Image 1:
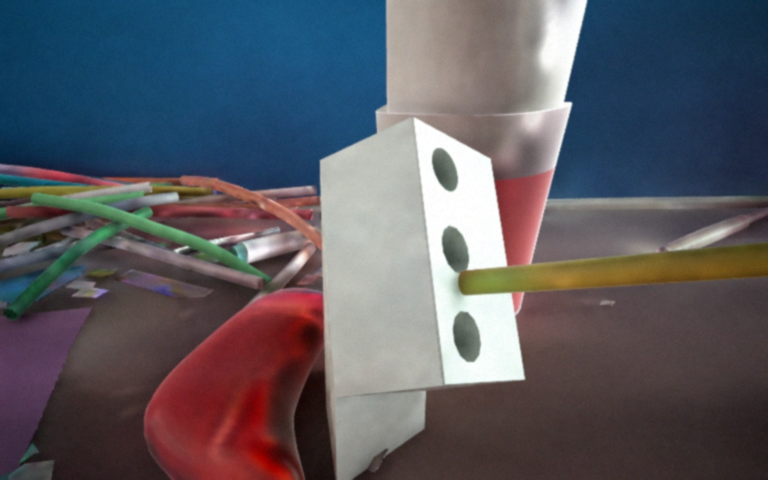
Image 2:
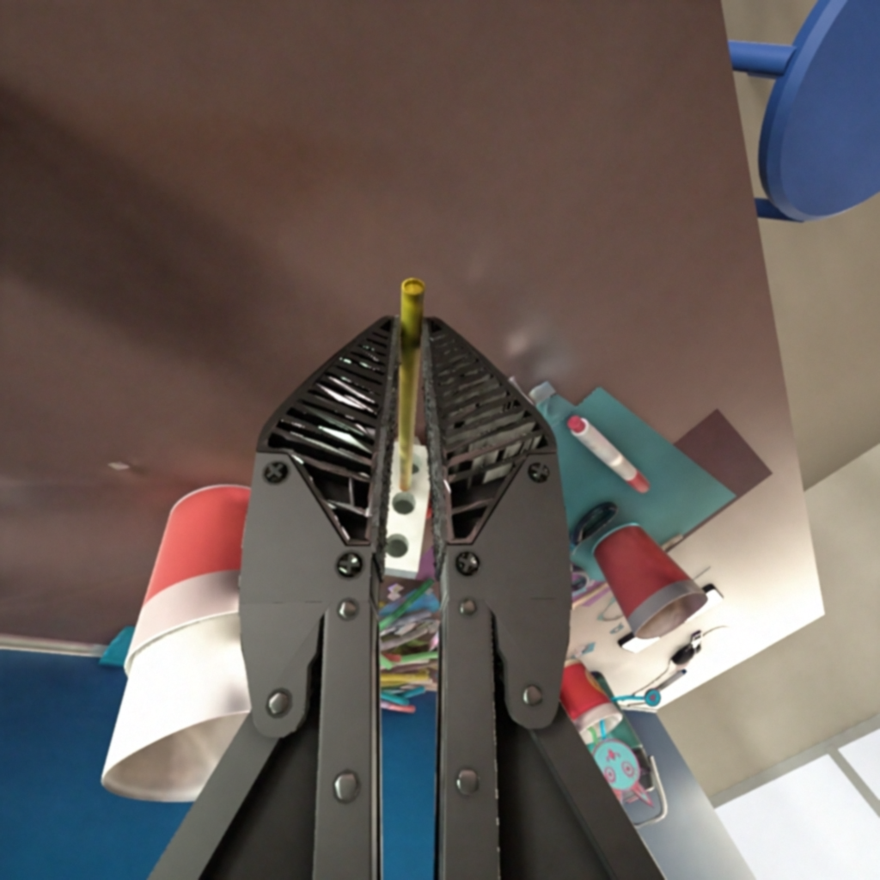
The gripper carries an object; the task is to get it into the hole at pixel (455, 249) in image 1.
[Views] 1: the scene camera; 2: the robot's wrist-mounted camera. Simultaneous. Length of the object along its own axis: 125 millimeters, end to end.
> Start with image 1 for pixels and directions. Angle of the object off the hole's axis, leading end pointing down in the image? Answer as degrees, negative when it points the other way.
-8

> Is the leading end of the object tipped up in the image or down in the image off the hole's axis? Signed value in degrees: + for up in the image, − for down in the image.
+8

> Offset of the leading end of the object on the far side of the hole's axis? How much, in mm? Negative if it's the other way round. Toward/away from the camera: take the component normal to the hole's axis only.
-1

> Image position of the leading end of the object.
(464, 283)

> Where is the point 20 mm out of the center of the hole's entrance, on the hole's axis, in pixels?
(533, 227)

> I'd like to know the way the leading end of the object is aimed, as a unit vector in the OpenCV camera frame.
[-0.79, 0.12, 0.60]

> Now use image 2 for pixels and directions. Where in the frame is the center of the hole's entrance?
(403, 503)

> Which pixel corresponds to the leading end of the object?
(404, 486)

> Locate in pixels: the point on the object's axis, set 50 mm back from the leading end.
(407, 435)

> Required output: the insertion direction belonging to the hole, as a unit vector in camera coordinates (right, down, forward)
[-0.10, 0.37, 0.92]

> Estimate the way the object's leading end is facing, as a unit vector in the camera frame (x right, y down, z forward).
[-0.08, 0.49, 0.87]

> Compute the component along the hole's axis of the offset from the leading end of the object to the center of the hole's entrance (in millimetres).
1 mm

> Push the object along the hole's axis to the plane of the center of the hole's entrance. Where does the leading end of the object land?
(404, 486)

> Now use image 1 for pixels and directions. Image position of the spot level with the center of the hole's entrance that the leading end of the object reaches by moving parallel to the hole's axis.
(462, 283)

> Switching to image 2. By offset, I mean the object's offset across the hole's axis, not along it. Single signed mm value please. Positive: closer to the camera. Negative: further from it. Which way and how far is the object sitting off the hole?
-8
